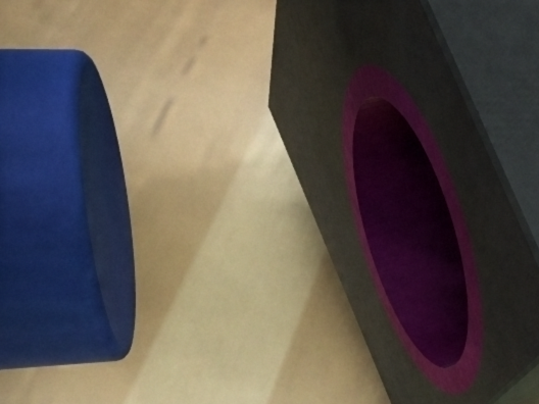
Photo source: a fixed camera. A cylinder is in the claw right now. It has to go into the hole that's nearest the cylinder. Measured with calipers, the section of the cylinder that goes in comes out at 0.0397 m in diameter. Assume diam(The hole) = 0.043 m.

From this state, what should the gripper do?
Swing the cylinder's tail end 13° toward the bottom of the picture and 10° toward the viewer, pivoting on its leading end. Move the cylinder 0.0141 m toward the bottom of the picture and 0.0047 m away from the viewer. Then slide it straight in.
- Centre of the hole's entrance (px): [405, 238]
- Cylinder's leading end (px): [111, 210]
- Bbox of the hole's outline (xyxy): [352, 97, 468, 367]
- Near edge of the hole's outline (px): [456, 232]
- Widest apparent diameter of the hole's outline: 281 px
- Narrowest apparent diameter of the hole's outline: 87 px
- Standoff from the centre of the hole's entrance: 0.0398 m
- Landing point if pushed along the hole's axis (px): [389, 144]
